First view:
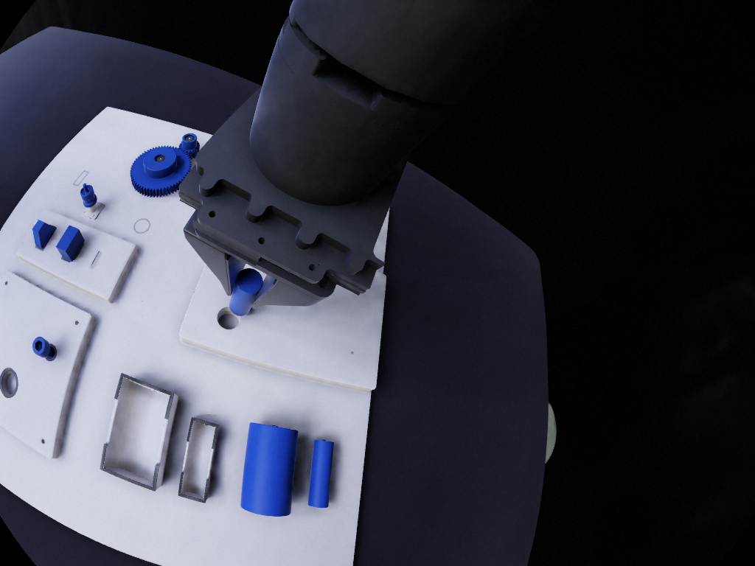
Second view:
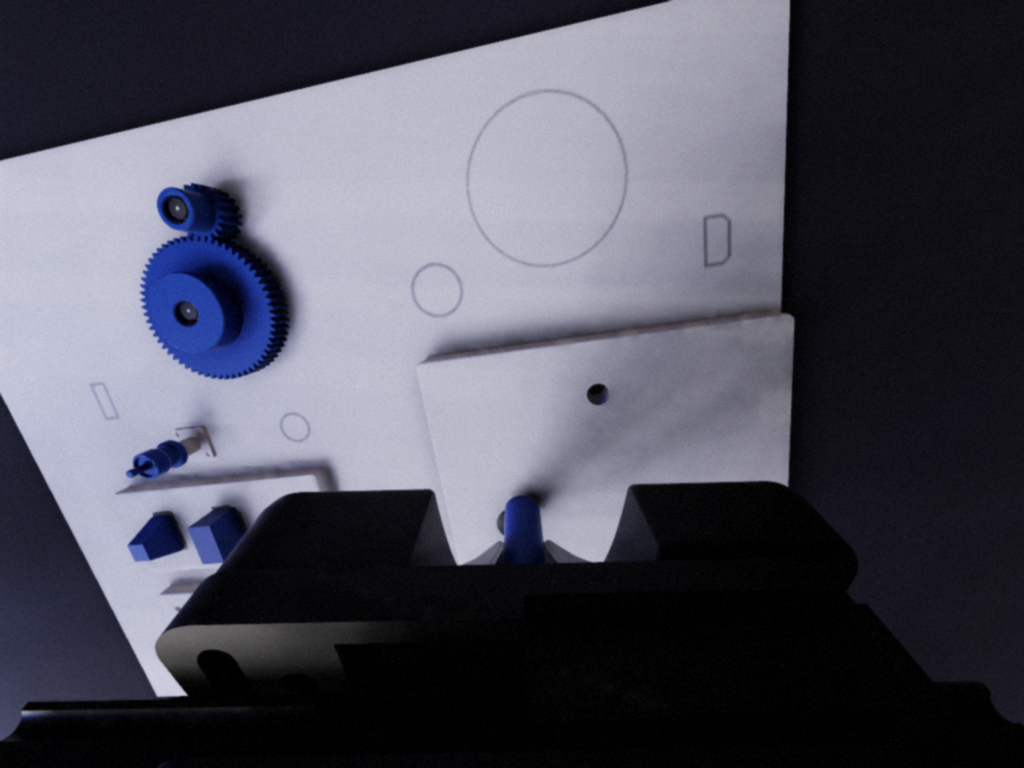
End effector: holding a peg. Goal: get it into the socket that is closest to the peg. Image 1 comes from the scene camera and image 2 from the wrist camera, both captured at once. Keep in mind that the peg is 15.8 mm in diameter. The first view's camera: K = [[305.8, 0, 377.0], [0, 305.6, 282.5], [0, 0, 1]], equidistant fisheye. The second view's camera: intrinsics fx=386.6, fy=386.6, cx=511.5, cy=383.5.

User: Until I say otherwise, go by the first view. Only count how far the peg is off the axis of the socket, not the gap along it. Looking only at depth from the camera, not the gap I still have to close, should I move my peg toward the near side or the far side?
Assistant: Toward the near side.
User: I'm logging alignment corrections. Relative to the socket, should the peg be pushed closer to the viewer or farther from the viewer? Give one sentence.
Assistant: It should be pushed closer to the viewer.
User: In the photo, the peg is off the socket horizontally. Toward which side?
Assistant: The right side
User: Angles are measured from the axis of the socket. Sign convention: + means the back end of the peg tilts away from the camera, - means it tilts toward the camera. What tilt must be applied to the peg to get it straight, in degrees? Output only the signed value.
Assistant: +5
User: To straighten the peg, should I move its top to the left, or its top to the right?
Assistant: Top to the left
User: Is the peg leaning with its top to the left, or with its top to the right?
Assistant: Top to the right
